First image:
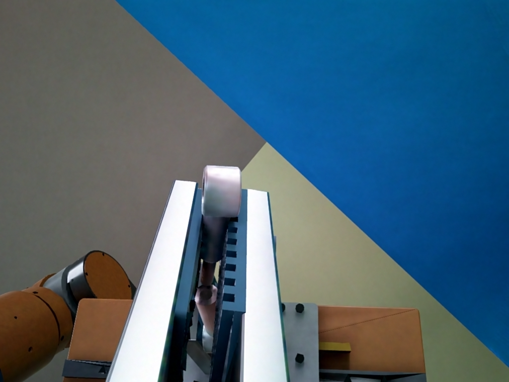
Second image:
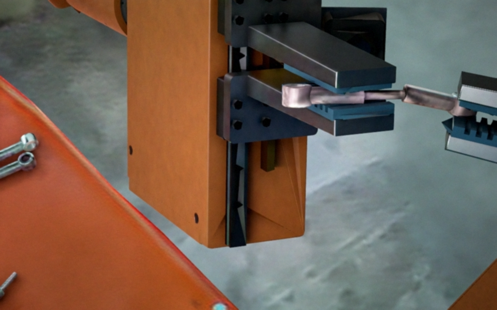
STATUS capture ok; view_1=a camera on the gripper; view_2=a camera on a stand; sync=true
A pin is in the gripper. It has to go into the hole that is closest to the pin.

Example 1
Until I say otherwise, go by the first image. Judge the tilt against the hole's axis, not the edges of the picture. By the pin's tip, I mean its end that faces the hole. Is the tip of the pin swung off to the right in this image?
No.
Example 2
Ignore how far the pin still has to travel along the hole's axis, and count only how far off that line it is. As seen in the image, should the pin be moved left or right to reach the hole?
Left
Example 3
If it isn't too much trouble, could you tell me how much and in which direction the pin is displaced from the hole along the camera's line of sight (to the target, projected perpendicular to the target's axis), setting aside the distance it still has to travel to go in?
3.5 mm away from the camera
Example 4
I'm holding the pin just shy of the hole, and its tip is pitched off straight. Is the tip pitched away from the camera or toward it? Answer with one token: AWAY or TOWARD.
AWAY
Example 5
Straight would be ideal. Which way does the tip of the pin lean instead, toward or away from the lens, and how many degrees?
Away from the lens, 4.2°
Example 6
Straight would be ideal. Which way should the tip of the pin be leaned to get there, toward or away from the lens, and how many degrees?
Toward the lens, 4.2°
